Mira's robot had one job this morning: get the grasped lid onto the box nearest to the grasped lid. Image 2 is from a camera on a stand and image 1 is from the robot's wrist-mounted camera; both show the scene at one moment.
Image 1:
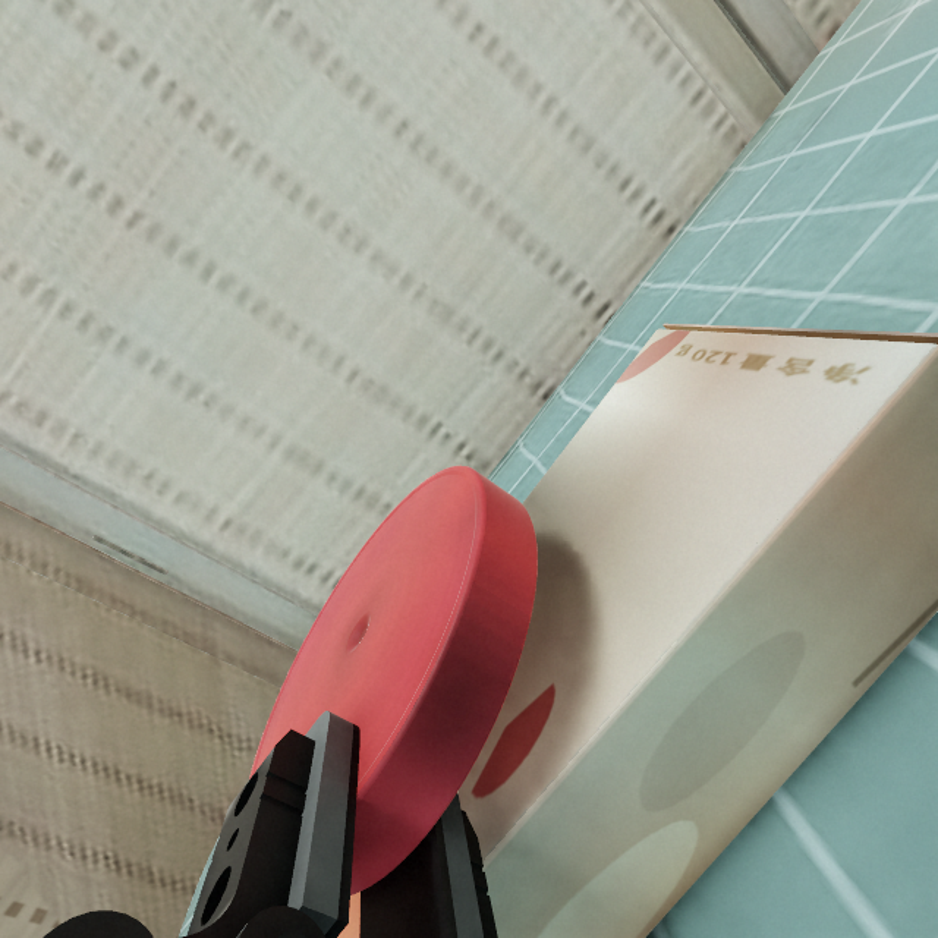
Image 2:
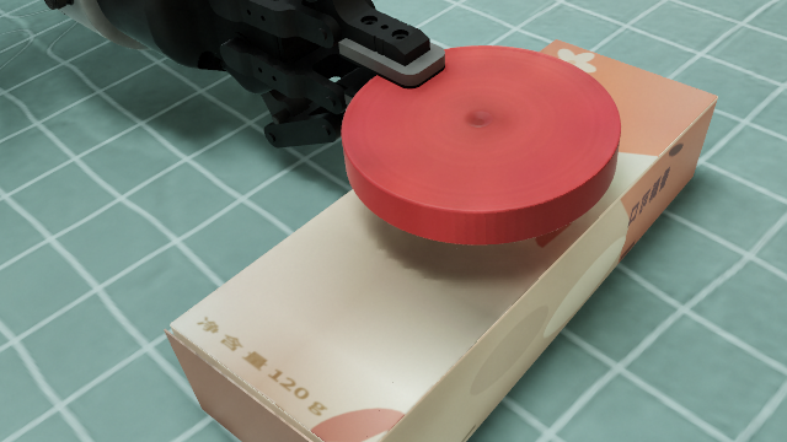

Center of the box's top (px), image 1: (476, 671)
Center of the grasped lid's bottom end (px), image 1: (408, 659)
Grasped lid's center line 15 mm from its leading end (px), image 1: (357, 632)
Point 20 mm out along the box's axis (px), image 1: (415, 637)
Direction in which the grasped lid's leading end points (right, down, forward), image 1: [0.79, 0.54, 0.30]
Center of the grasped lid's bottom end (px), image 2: (479, 151)
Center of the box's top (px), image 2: (477, 200)
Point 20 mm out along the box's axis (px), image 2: (475, 158)
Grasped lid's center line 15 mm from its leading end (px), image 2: (478, 118)
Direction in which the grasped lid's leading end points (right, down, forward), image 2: [0.07, 0.73, 0.68]
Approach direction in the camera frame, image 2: [0.10, 0.73, 0.67]
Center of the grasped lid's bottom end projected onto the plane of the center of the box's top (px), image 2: (480, 191)
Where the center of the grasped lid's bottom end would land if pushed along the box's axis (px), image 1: (466, 690)
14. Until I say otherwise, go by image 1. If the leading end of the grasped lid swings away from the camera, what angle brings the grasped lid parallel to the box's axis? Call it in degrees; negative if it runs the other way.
1
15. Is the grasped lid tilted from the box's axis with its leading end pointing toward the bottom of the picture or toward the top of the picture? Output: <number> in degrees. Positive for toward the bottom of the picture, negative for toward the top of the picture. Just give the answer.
0
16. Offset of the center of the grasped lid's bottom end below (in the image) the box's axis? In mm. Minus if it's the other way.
5
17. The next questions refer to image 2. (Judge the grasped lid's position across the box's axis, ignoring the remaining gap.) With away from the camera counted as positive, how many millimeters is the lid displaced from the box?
5 mm
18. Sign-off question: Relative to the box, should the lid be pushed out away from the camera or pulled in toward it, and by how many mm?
In toward the camera, 5 mm
